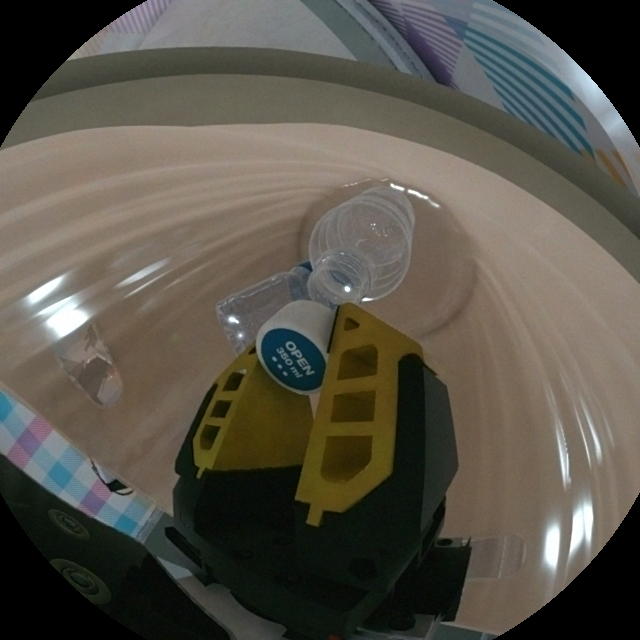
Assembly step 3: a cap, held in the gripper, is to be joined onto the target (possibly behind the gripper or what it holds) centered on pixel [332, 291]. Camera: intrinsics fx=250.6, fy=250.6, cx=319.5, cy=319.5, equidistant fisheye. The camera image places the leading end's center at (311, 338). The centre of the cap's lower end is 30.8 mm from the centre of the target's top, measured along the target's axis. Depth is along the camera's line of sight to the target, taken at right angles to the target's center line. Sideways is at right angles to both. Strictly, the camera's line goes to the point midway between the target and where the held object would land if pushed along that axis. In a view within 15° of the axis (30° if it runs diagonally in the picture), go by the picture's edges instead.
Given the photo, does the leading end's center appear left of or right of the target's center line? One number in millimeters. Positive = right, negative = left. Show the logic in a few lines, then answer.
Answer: Leading end at (311, 338), target at (332, 291)
Gap along the axis ≈ 30.8 mm
Pushed straight on, it lands at (338, 296)
Its miss has a component of 6.9 px right
Scale that way ≈ 2.2 px/mm
Offset = 6.9 / 2.2 = 3.1 mm
Answer: 3.1

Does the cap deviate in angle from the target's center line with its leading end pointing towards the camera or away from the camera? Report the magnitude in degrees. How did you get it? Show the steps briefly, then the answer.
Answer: Leading end at (311, 338)
10 mm back along its center line: (298, 353)
If it were straight, that would be at (300, 357)
The difference has a component of 2.0 px towards the camera
At about 1.83 px/mm, that's 2.0 / 1.83 = 1.1 mm
Its tail end leans asin(1.1 / 10) = 6° that way, so its leading end points away from the camera
Answer: away, 6 degrees

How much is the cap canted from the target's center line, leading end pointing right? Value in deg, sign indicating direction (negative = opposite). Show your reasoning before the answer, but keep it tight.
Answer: Leading end at (311, 338)
10 mm back along its center line: (298, 353)
If it were straight, that would be at (300, 357)
The difference has a component of 3.0 px left
At about 2.98 px/mm, that's 3.0 / 2.98 = 1.0 mm
Its tail end leans asin(1.0 / 10) = 6° that way, so its leading end points right
Answer: 6

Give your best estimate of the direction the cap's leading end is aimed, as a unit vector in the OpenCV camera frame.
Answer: [0.40, -0.44, 0.80]

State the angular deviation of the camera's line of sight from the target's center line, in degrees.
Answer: 36 degrees

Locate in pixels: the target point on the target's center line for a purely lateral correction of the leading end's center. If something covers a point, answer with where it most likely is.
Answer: (305, 333)

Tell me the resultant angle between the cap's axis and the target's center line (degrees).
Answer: 9 degrees
